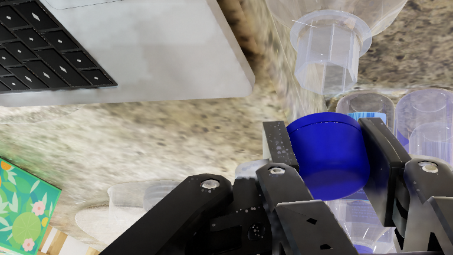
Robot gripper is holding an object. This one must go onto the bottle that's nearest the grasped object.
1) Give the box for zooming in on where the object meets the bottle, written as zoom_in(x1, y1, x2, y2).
zoom_in(220, 50, 420, 250)
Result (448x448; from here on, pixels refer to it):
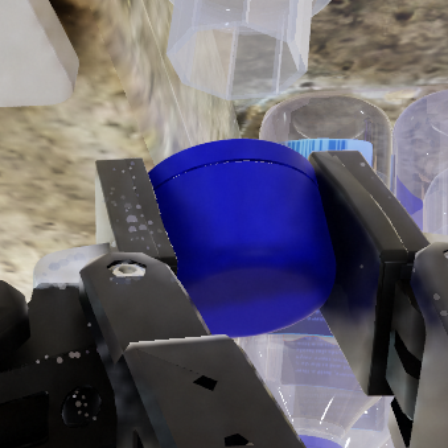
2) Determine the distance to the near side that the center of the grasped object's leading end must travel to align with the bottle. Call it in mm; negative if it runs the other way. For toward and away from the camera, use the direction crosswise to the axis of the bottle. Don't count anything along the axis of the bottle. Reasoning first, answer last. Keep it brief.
Leading end at [224, 191], bottle at [235, 62]
Gap along the axis ≈ 24.4 mm
Pushed straight on, it lands at [238, 69]
Its miss has a component of 6.4 px to the far side
Scale that way ≈ 3.36 px/mm
Offset = 6.4 / 3.36 = 1.9 mm
=> 1.9
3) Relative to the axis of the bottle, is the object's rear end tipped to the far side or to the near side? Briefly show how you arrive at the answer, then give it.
If it were straight, the object would be seen about 62° from end-on
It's seen about 57° from end-on
Its rear end leans 62 - 57 = 5° to the near side, so its leading end points to the far side
=> Near side
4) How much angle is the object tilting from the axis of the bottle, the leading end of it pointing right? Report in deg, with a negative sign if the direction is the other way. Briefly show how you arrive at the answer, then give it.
Leading end at [224, 191]
20 mm back along its center line: [242, 300]
If it were straight, that would be at [210, 305]
The difference has a component of 30.9 px right
At about 6.69 px/mm, that's 30.9 / 6.69 = 4.6 mm
Its rear end leans asin(4.6 / 20) = 13° that way, so its leading end points left
=> -13
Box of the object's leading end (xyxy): [134, 137, 315, 238]
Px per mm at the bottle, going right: 5.9
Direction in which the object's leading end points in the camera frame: [-0.02, -0.81, 0.58]
